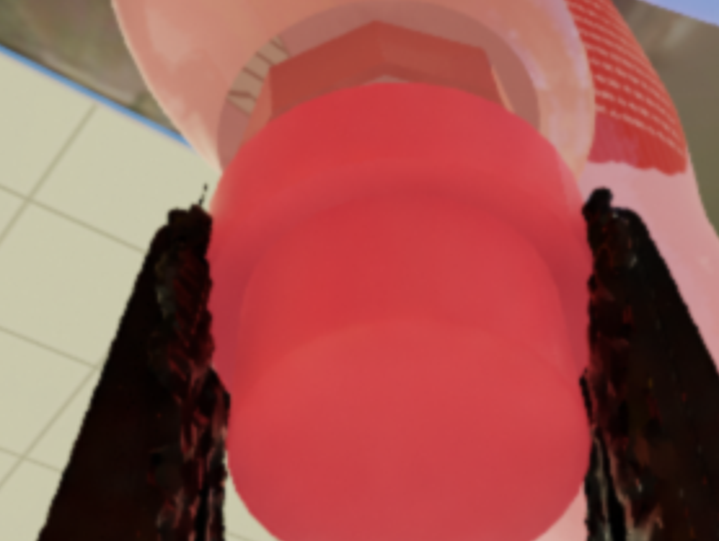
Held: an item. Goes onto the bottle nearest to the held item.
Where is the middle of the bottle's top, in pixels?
x=387, y=189

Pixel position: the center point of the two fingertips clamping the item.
x=395, y=229

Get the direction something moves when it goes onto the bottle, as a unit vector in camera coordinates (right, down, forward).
[-0.07, -0.55, 0.83]

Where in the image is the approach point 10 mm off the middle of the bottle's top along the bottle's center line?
x=400, y=255

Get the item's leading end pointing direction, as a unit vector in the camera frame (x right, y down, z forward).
[0.02, -0.48, 0.88]

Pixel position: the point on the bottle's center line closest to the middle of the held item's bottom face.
x=398, y=248

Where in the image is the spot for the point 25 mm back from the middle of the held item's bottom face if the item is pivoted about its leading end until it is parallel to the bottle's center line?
x=434, y=463

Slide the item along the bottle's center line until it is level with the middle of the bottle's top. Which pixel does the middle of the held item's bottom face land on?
x=384, y=190

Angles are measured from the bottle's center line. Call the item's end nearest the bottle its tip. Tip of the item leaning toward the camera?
No

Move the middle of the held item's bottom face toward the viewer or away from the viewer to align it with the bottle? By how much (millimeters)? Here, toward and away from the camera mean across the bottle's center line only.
Toward, 0.1 mm

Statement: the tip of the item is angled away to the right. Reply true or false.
true

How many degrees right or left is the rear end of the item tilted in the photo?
4° left.
